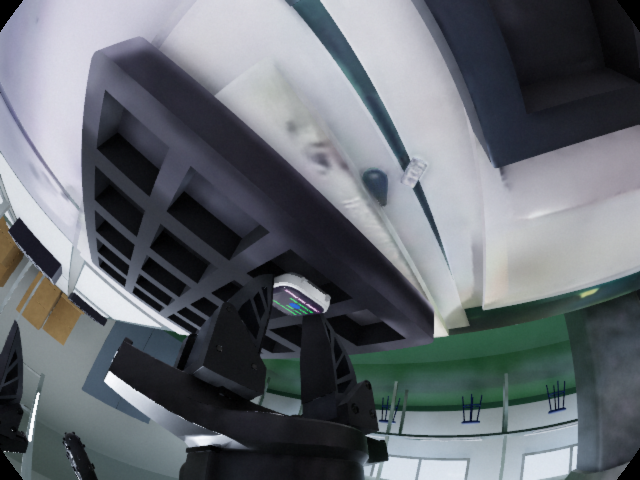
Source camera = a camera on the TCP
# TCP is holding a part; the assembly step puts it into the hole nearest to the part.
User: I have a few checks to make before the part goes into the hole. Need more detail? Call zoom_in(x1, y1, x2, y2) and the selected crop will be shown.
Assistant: zoom_in(160, 170, 360, 370)
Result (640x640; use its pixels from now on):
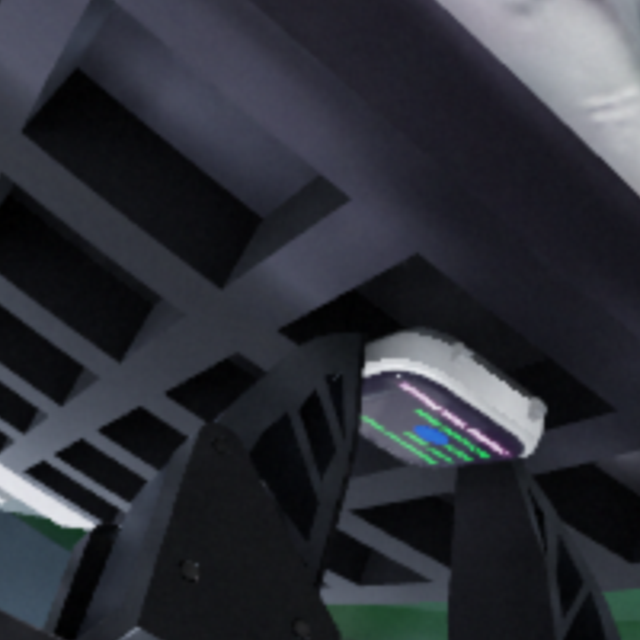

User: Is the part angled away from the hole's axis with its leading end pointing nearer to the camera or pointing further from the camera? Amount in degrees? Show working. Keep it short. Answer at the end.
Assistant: If it were straight, the part would be seen about 61° from end-on
It's seen about 66° from end-on
Its rear end leans 66 - 61 = 5° further from the camera, so its leading end points nearer to the camera
So: nearer, 5°

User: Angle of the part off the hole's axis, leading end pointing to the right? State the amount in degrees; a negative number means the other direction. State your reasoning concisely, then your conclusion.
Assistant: Leading end at [435, 378]
10 mm back along its center line: [418, 419]
If it were straight, that would be at [420, 418]
The difference has a component of 2.2 px to the left
At about 4.98 px/mm, that's 2.2 / 4.98 = 0.4 mm
Its rear end leans asin(0.4 / 10) = 2° that way, so its leading end points to the right
So: +2

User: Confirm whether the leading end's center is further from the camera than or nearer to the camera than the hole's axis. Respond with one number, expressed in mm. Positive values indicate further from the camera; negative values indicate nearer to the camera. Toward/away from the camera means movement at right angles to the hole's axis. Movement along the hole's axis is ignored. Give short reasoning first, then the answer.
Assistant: Leading end at [435, 378], hole at [439, 371]
Gap along the axis ≈ 3.9 mm
Pushed straight in, it lands at [441, 362]
Its miss has a component of 8.1 px nearer to the camera
Scale that way ≈ 2.35 px/mm
Offset = 8.1 / 2.35 = 3.4 mm
So: -3.4

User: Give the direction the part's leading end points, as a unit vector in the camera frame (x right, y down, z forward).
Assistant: [0.31, -0.75, 0.58]
